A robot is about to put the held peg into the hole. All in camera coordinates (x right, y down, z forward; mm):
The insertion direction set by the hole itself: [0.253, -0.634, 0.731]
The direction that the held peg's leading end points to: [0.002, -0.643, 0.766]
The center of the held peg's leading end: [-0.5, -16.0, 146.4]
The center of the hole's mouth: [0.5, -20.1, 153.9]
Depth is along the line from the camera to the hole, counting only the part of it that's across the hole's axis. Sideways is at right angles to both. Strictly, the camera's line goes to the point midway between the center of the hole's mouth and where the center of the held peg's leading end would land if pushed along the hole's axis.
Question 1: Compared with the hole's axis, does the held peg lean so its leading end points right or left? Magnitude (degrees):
left, 13°
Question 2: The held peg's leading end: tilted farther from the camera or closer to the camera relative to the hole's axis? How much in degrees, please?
farther, 6°
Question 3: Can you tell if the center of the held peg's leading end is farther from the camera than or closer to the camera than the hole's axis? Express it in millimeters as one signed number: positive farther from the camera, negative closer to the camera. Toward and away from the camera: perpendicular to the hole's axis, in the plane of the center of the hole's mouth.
-2.0
